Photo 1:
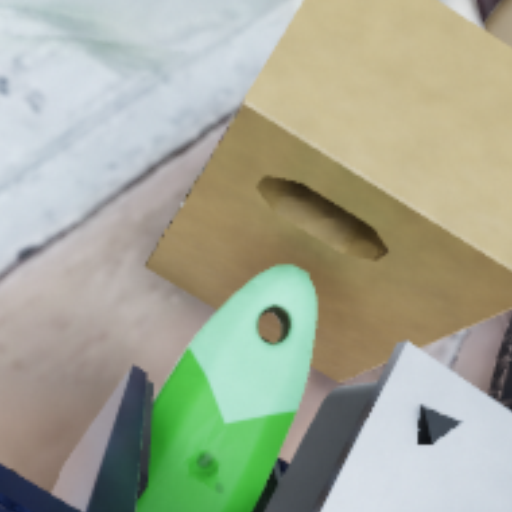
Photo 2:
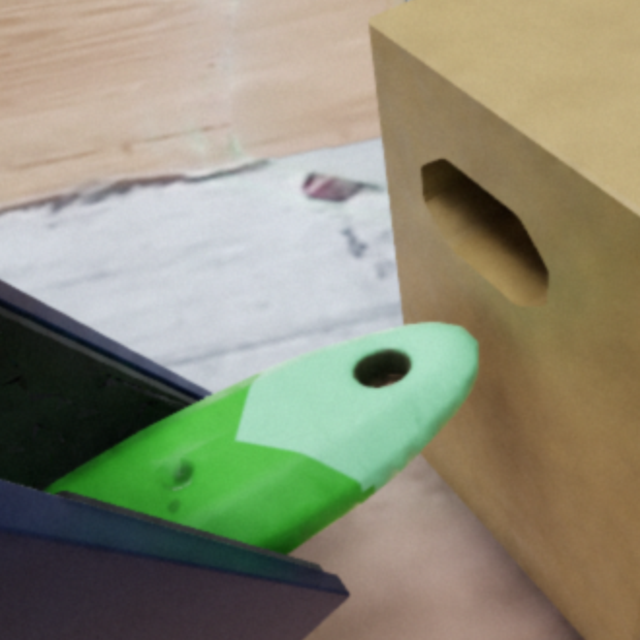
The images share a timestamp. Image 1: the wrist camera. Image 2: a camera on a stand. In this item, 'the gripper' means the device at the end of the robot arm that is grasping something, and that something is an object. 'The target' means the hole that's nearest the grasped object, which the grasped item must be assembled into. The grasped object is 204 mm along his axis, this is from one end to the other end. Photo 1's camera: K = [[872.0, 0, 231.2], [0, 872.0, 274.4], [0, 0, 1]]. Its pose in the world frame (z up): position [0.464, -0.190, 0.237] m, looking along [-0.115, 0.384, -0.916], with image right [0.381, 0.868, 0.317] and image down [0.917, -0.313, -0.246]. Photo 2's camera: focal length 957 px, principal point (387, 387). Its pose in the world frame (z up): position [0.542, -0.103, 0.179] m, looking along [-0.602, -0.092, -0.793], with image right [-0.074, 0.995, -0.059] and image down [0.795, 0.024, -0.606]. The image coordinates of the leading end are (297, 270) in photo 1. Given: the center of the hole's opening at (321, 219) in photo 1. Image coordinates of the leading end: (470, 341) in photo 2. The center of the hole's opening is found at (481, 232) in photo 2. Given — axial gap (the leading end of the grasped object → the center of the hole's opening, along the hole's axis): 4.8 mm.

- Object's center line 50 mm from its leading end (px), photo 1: (192, 473)
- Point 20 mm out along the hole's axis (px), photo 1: (279, 299)
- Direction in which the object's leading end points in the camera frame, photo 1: [0.45, -0.82, 0.37]
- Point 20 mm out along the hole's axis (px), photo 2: (364, 294)
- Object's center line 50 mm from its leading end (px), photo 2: (180, 509)
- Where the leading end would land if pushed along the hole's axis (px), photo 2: (496, 327)
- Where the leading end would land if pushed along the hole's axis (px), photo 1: (306, 252)
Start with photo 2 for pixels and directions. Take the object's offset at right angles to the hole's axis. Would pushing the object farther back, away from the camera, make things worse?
Yes
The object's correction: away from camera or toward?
Toward the camera.
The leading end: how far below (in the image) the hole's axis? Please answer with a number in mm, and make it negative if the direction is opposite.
+13.4
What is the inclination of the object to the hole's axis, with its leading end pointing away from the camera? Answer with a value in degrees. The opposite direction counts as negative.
-0.3
